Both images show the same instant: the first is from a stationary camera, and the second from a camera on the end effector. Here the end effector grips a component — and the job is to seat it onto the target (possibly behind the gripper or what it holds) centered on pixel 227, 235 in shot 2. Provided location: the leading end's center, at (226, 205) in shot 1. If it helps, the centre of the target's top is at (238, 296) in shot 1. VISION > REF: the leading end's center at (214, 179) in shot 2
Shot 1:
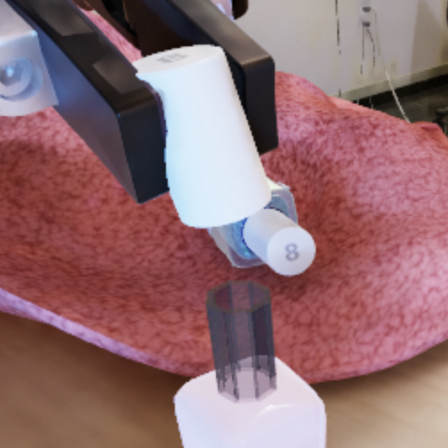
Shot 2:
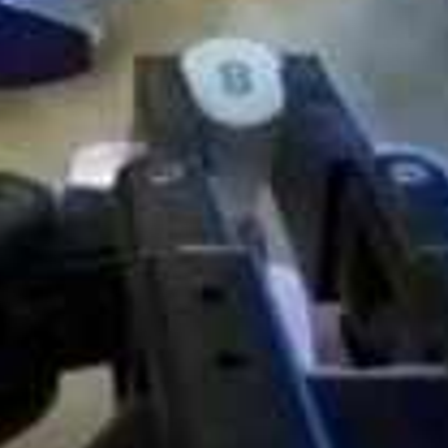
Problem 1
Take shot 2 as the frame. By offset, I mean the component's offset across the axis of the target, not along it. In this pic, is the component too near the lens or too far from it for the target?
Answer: Too near
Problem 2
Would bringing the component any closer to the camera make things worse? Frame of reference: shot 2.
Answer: Yes
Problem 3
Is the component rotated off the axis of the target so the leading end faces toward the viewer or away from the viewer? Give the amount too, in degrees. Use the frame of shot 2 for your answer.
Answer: 8° away
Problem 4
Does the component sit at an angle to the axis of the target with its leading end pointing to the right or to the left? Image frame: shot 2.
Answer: left
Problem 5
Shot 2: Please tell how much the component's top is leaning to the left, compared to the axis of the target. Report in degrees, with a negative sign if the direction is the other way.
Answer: -11
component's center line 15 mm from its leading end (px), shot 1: (198, 130)
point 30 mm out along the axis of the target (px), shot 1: (223, 155)
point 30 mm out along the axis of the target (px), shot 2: (212, 122)
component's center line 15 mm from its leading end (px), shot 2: (225, 126)
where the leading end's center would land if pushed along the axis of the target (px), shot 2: (224, 248)
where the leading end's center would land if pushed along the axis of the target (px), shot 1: (235, 289)
